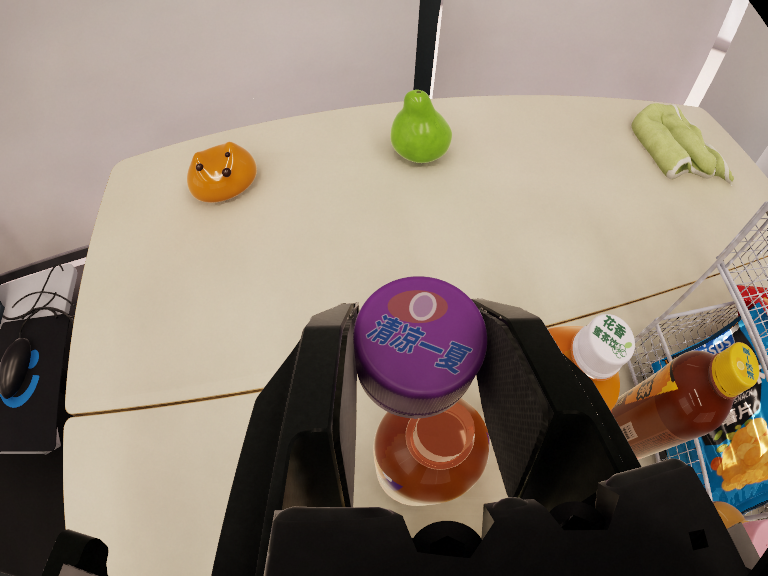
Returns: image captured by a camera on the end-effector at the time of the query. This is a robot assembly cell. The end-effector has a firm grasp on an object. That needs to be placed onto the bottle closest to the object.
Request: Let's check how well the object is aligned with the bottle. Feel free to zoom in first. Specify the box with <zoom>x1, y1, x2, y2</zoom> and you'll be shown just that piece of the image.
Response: <zoom>290, 260, 510, 480</zoom>
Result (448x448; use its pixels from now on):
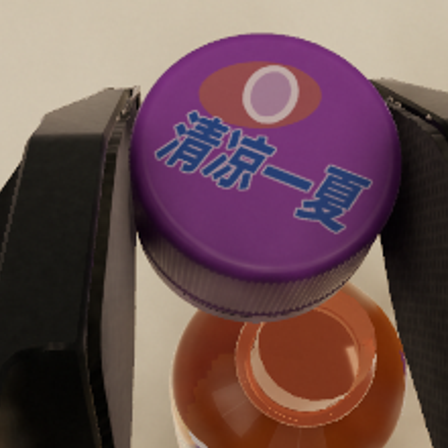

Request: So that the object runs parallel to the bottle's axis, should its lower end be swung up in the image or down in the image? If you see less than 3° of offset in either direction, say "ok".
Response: ok

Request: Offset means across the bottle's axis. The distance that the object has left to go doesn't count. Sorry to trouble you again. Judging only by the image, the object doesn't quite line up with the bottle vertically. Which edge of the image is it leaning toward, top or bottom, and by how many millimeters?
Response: Top, 3.0 mm
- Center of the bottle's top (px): (317, 342)
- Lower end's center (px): (254, 207)
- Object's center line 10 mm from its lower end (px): (261, 175)
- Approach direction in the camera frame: [0.00, 0.53, 0.85]
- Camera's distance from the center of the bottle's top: 16.6 cm
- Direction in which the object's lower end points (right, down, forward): [-0.01, 0.53, 0.85]

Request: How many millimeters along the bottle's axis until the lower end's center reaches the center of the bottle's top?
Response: Hard to tell from nearly end-on: probably 60 to 78 mm. A side view would help.
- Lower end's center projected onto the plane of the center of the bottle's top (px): (229, 330)
